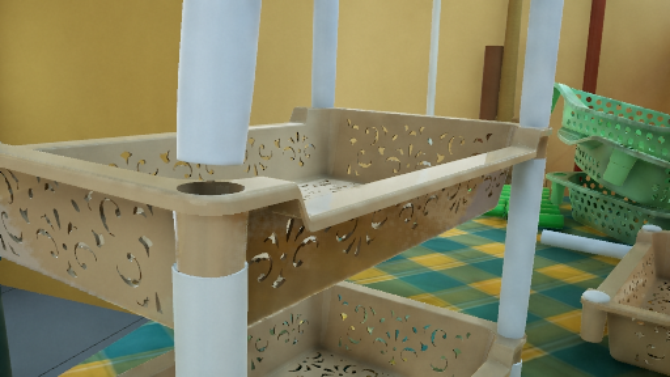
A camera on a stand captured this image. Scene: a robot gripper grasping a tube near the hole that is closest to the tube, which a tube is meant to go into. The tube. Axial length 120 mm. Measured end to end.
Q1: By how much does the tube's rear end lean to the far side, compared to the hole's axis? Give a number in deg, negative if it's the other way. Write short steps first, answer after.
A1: If it were straight, the tube would be seen about 81° from end-on
It's seen about 86° from end-on
Its rear end leans 86 - 81 = 5° to the far side, so its leading end points to the near side
Answer: 5
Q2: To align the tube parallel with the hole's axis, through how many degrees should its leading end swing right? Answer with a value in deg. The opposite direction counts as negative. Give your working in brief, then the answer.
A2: Leading end at (210, 162)
30 mm back along its center line: (220, 29)
If it were straight, that would be at (208, 27)
The difference has a component of 12.1 px right
At about 4.59 px/mm, that's 12.1 / 4.59 = 2.6 mm
Its rear end leans asin(2.6 / 30) = 5° that way, so its leading end points left
Answer: 5
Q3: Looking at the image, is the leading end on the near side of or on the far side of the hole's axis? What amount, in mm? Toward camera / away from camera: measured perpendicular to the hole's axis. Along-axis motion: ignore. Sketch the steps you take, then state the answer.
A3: Leading end at (210, 162), hole at (211, 188)
Gap along the axis ≈ 7.0 mm
Pushed straight in, it lands at (210, 191)
Its miss has a component of 3.6 px to the near side
Scale that way ≈ 0.88 px/mm
Offset = 3.6 / 0.88 = 4.1 mm
Answer: near side, 4.1 mm
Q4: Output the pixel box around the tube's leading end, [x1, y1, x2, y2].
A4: [176, 158, 243, 166]
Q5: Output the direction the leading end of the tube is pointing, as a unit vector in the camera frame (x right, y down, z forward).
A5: [-0.10, 0.99, 0.10]
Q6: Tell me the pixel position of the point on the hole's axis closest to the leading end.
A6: (210, 159)
